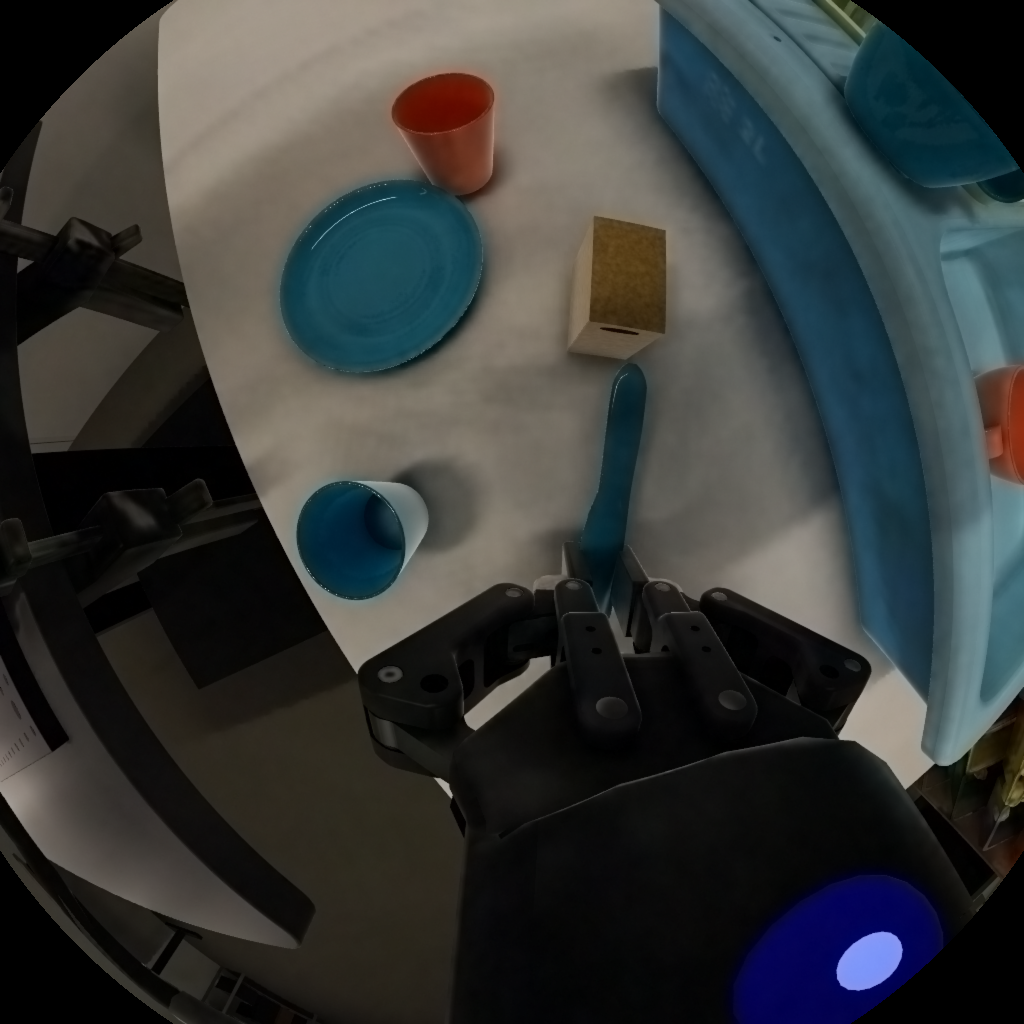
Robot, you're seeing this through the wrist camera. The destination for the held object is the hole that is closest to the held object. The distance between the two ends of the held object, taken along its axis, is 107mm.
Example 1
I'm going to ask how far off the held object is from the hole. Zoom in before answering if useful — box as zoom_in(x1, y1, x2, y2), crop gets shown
zoom_in(490, 270, 730, 510)
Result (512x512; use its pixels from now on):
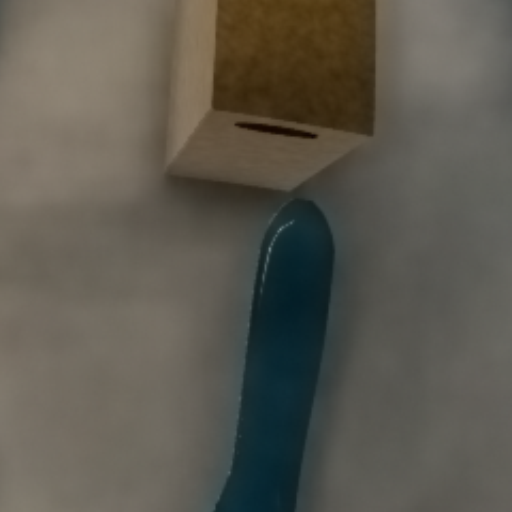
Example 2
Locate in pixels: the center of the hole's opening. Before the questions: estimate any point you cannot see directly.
(276, 130)
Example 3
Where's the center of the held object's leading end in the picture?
(303, 199)
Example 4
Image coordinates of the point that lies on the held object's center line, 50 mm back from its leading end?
(264, 491)
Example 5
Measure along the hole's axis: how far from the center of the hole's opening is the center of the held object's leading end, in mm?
10.3 mm
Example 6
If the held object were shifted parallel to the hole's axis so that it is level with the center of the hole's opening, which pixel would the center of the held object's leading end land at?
(306, 140)
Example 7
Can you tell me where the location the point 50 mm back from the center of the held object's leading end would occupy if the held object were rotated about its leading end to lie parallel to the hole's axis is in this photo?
(277, 504)
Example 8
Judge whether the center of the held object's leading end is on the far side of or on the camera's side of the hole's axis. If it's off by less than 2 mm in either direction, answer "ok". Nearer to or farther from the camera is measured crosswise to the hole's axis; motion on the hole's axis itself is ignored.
Far side
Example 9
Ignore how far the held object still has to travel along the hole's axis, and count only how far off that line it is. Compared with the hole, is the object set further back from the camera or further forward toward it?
Further back
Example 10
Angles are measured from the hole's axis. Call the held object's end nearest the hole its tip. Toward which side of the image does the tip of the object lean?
Right
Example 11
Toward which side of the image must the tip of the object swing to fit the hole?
Left
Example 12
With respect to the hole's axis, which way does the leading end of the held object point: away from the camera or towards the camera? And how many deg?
Towards, 10.7 degrees
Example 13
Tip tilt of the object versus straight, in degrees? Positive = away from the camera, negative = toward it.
-10.7°
